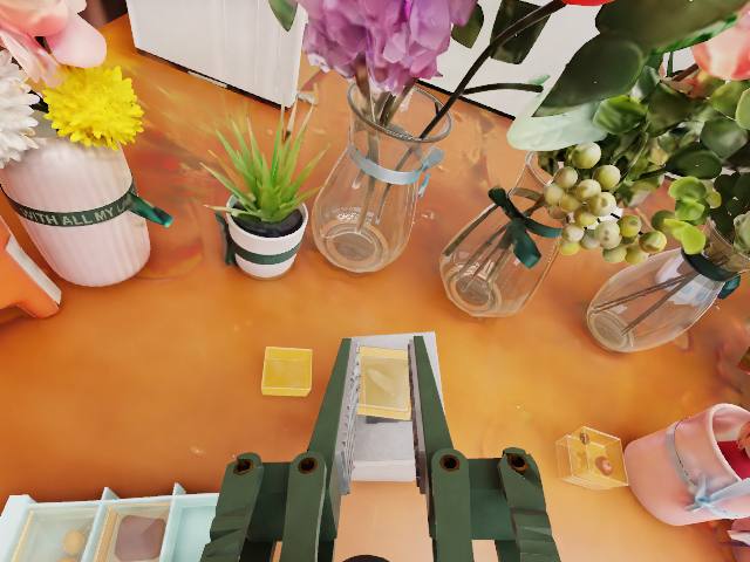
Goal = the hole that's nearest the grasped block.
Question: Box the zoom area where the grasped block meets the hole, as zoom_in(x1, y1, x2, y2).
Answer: zoom_in(320, 340, 450, 470)
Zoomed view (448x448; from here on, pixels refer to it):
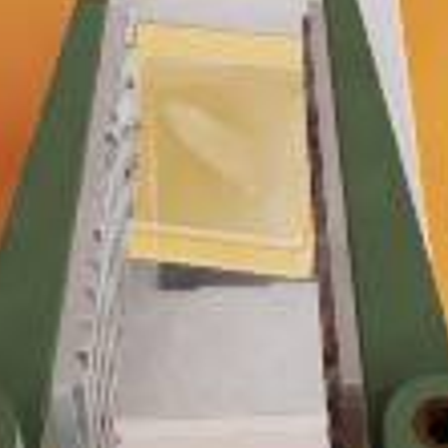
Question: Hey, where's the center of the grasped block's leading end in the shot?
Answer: [222, 159]
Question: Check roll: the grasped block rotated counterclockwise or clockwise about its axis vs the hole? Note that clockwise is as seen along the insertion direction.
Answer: Clockwise
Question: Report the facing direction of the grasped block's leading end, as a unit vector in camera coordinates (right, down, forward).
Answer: [0.07, 0.50, 0.86]
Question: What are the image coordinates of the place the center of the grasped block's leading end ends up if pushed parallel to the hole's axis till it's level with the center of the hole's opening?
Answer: [222, 161]
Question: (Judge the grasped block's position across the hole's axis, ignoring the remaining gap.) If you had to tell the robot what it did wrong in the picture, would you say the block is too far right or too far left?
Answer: I'd say it's too far left.
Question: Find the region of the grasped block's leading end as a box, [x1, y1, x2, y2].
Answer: [109, 49, 328, 280]
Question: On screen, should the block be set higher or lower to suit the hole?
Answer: lower
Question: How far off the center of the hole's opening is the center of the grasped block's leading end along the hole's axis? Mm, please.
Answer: Hard to tell from nearly end-on: about 0 to 15 mm. A side view would help.
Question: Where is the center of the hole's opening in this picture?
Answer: [252, 170]
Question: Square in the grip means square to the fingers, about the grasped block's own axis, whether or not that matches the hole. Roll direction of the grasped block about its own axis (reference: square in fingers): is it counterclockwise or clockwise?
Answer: Clockwise
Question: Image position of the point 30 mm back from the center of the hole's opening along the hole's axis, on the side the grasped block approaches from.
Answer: [246, 115]
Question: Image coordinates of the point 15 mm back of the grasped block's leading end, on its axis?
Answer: [217, 131]
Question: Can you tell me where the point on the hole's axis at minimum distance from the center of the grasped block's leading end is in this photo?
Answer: [252, 168]
